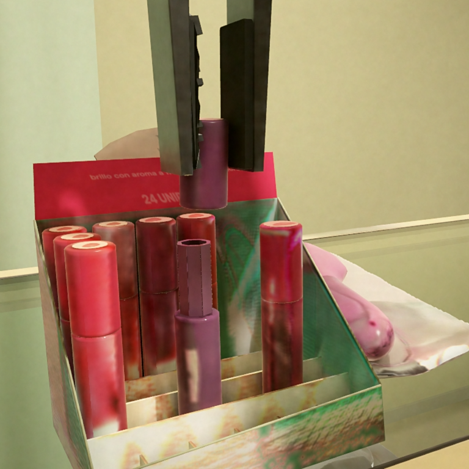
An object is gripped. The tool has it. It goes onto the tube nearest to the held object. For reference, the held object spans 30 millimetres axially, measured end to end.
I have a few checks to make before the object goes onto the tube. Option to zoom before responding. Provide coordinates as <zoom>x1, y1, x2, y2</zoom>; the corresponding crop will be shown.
<zoom>130, 90, 310, 270</zoom>
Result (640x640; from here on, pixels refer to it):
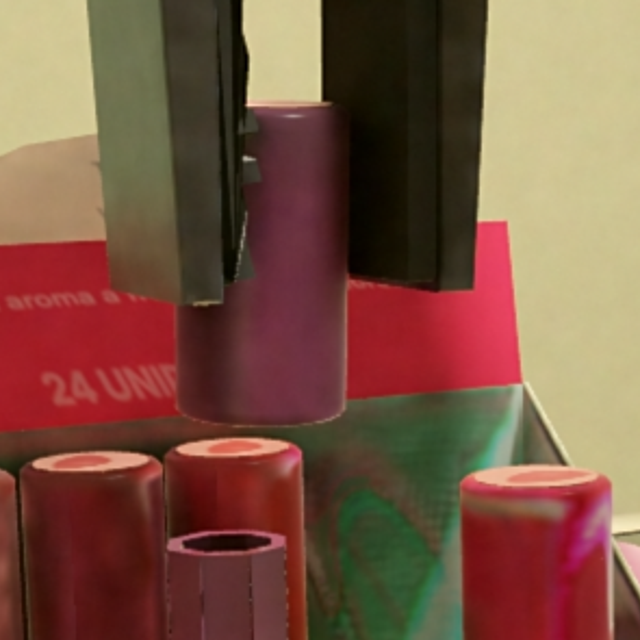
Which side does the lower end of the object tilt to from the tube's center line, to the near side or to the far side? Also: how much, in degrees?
far side, 4°
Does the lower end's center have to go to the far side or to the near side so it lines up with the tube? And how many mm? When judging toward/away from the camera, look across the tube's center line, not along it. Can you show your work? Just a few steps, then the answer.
Lower end at (260, 410), tube at (226, 542)
Gap along the axis ≈ 14.2 mm
Pushed straight on, it lands at (265, 550)
Its miss has a component of 9.3 px to the near side
Scale that way ≈ 1.97 px/mm
Offset = 9.3 / 1.97 = 4.7 mm
So: far side, 4.7 mm
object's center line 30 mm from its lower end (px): (261, 104)
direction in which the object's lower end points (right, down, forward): [-0.02, 0.97, 0.25]
